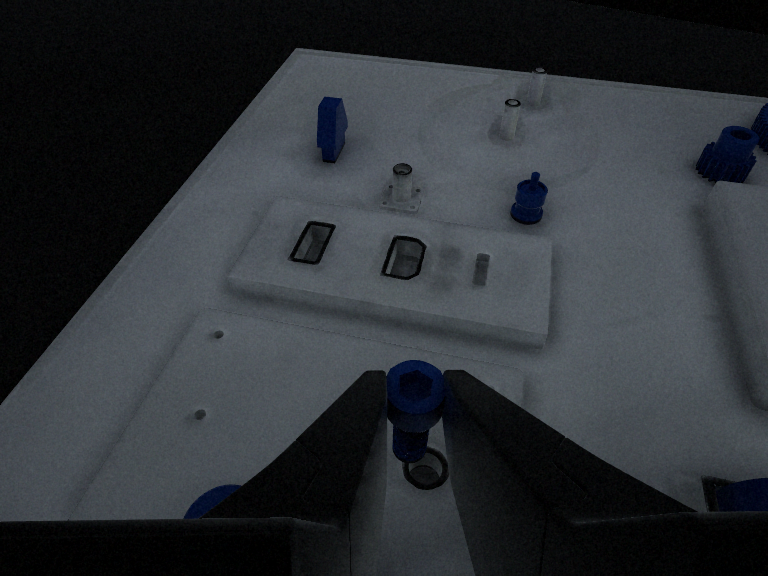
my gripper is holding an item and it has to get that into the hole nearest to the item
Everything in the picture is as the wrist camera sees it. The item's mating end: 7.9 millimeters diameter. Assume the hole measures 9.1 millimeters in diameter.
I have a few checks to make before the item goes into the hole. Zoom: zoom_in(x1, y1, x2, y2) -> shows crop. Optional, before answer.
zoom_in(330, 376, 530, 576)
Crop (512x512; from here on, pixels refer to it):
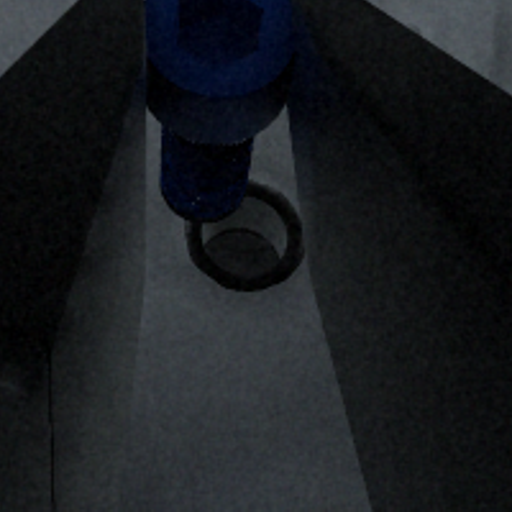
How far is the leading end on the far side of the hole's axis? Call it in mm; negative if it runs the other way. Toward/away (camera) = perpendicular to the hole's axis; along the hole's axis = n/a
-7
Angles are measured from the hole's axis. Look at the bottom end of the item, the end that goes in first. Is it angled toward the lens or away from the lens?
away
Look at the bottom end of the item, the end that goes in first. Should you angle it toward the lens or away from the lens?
toward
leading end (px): [203, 183]
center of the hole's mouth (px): [244, 233]
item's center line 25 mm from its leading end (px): [216, 43]
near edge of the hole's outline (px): [240, 275]
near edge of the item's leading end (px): [198, 225]
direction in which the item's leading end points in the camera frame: [-0.01, 0.66, 0.75]
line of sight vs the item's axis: 24.8°
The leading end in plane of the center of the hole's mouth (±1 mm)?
no
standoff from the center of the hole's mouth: 24 mm
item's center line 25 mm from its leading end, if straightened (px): [214, 35]
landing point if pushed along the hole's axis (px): [195, 290]
